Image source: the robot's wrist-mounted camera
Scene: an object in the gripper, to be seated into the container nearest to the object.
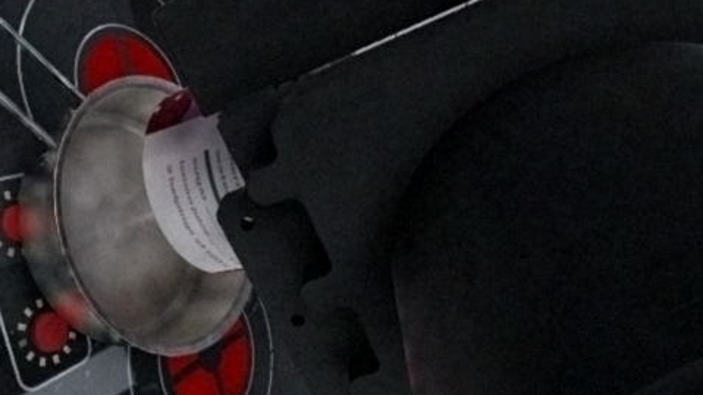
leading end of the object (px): (210, 180)
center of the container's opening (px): (175, 210)
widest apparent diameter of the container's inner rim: 270 px
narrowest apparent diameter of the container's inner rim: 188 px
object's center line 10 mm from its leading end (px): (233, 174)
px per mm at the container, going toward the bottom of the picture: 2.8
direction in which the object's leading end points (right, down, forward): [-0.79, 0.19, 0.58]
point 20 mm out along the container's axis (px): (218, 199)

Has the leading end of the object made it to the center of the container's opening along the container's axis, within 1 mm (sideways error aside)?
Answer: no
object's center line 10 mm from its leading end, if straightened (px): (232, 173)
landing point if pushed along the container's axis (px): (177, 189)

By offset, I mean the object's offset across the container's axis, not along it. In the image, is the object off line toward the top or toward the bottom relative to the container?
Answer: Toward the top

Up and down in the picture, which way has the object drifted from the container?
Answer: Up

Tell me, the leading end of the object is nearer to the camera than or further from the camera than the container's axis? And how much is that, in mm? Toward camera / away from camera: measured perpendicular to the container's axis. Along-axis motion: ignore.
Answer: further, 4.4 mm

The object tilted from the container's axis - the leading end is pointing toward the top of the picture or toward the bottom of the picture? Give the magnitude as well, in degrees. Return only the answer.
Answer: up, 1°
